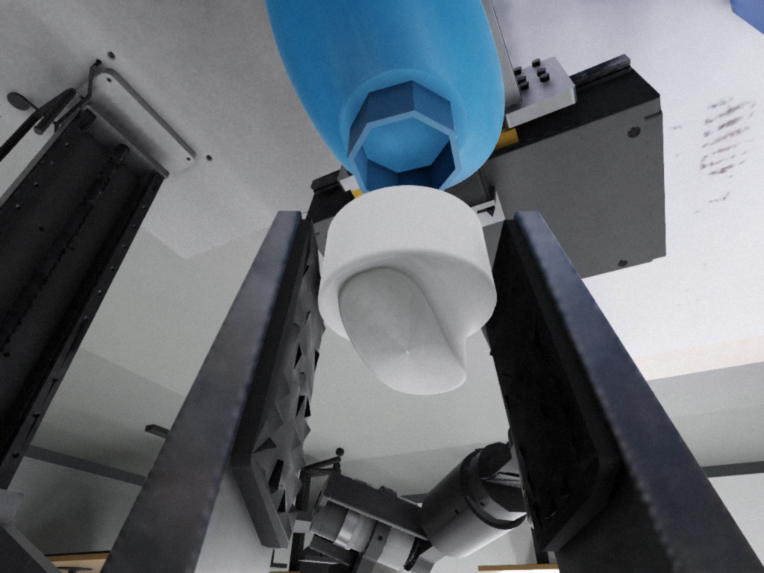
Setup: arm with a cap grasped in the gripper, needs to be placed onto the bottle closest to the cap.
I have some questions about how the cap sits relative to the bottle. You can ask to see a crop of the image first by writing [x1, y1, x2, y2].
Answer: [160, 0, 610, 450]
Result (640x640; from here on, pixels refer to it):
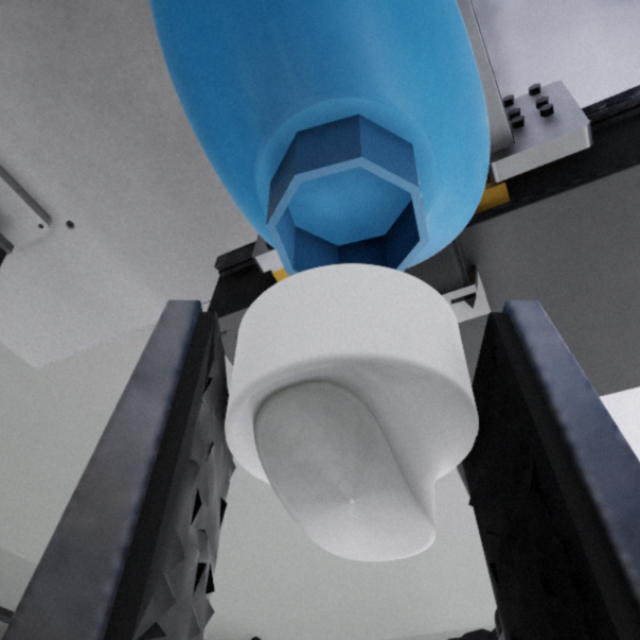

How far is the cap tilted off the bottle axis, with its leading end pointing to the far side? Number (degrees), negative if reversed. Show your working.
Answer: If it were straight, the cap would be seen about 47° from end-on
It's seen about 49° from end-on
Its rear end leans 49 - 47 = 2° to the far side, so its leading end points to the near side
=> -2

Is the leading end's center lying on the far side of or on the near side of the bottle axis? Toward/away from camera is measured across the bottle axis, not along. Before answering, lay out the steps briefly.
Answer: Leading end at [347, 349], bottle at [348, 233]
Gap along the axis ≈ 22.8 mm
Pushed straight on, it lands at [344, 248]
Its miss has a component of 14.9 px to the far side
Scale that way ≈ 5.03 px/mm
Offset = 14.9 / 5.03 = 3.0 mm
=> far side
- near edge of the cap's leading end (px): [344, 263]
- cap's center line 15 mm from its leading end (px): [350, 436]
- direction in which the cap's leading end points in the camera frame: [0.01, -0.81, 0.59]
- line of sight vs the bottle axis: 36°
